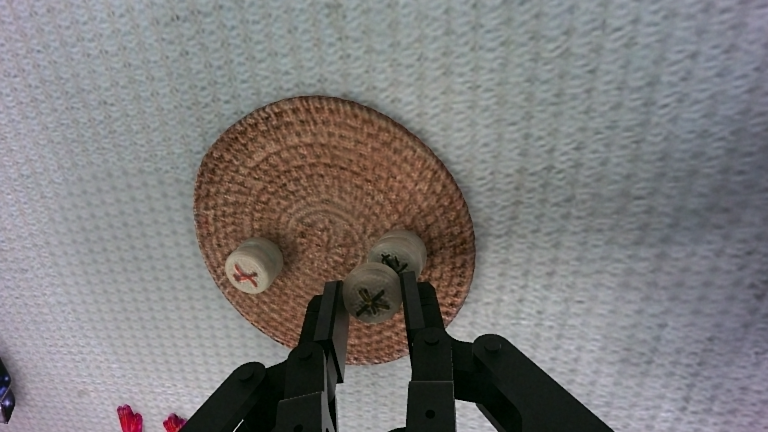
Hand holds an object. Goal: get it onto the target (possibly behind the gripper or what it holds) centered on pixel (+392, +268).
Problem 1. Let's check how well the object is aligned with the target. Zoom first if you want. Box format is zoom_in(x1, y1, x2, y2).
zoom_in(350, 230, 470, 350)
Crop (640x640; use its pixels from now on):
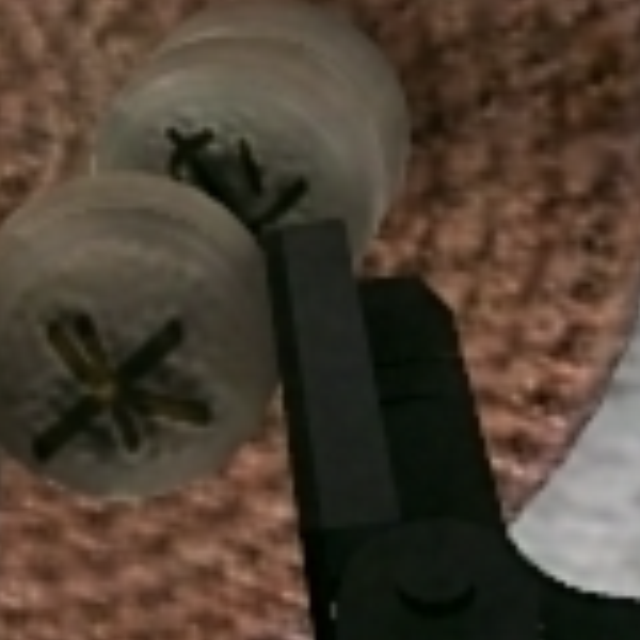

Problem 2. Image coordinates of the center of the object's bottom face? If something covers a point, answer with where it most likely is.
(123, 313)

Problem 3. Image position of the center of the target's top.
(228, 204)

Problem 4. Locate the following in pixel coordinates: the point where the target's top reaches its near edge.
(276, 87)

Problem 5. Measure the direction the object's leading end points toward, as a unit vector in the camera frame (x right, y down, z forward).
[0.01, -0.20, 0.98]

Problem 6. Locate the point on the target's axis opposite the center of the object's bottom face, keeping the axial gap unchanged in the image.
(193, 293)

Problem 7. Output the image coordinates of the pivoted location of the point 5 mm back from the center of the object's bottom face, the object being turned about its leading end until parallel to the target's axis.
(109, 348)

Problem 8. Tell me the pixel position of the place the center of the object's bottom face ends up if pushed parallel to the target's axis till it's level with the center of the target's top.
(162, 224)

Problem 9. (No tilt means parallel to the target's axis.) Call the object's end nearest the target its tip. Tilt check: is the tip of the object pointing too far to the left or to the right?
left

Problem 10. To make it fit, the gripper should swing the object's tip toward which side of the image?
Right

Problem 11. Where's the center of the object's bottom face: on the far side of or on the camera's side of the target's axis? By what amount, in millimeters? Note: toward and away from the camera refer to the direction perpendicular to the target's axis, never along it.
4.6 mm to the far side

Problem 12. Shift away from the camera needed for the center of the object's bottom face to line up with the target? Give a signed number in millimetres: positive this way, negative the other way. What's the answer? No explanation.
-4.6

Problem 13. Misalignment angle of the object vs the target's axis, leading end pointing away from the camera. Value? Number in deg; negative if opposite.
15

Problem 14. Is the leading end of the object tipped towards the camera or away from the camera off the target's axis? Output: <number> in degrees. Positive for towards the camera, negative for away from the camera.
-15

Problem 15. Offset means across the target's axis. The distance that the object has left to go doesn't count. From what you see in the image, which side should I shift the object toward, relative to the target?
The right

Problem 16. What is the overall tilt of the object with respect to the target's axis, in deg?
17
